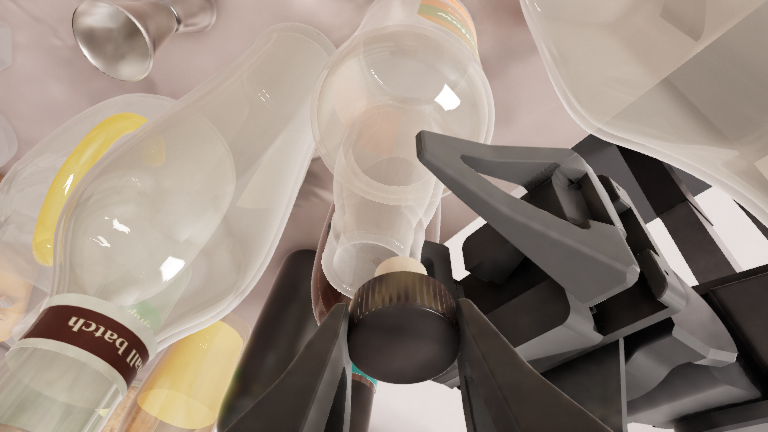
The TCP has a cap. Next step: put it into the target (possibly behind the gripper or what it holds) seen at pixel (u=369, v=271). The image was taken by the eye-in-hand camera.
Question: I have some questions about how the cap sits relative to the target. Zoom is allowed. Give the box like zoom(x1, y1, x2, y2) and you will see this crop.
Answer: zoom(310, 160, 580, 430)
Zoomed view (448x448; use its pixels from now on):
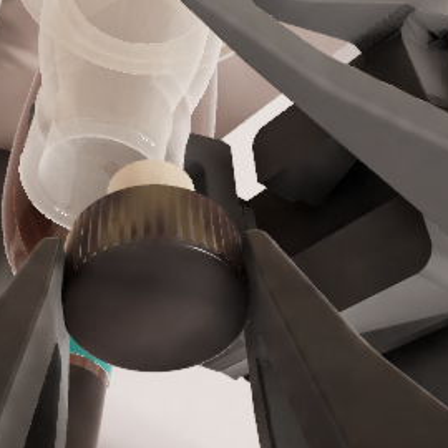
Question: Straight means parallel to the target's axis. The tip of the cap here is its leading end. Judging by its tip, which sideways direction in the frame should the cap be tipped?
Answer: Right
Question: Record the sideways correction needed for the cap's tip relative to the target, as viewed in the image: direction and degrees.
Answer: Right, 6°
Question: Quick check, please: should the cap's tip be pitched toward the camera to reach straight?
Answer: Yes
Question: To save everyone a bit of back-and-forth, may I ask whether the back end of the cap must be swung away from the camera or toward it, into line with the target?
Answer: Away
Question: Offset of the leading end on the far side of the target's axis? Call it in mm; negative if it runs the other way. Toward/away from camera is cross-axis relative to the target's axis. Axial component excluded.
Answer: -3.5
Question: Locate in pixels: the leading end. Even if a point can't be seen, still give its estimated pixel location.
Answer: (150, 191)
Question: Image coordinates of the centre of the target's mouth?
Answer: (98, 184)
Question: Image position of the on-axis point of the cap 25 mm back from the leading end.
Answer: (155, 300)
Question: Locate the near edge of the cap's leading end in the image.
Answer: (156, 156)
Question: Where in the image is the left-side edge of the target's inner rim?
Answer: (36, 173)
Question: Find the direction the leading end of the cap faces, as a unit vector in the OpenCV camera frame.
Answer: [0.01, -0.52, 0.85]
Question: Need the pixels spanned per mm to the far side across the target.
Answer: 3.8
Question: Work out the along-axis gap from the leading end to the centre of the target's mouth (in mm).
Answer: 2.7 mm
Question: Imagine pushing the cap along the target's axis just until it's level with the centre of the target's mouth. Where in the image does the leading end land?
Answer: (152, 180)
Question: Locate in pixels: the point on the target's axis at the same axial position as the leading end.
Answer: (96, 195)
